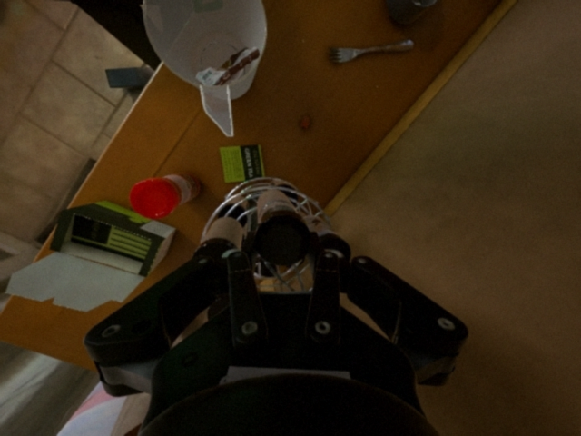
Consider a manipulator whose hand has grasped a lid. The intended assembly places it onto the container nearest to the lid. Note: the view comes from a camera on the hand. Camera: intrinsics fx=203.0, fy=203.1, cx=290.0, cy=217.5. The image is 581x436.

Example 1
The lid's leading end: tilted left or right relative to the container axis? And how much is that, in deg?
right, 8 degrees
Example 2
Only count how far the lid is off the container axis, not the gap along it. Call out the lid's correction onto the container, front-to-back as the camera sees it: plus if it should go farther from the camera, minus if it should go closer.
+2.4 mm
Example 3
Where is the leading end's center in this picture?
(282, 235)
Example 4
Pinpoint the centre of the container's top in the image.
(278, 220)
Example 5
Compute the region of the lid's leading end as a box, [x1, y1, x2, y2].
[255, 209, 309, 258]
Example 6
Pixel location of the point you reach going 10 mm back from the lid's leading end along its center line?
(283, 240)
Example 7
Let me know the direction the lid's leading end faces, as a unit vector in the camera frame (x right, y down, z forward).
[-0.04, -0.38, 0.92]
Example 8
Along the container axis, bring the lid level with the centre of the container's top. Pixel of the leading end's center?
(277, 218)
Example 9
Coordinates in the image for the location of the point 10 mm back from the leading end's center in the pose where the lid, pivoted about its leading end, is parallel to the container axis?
(284, 239)
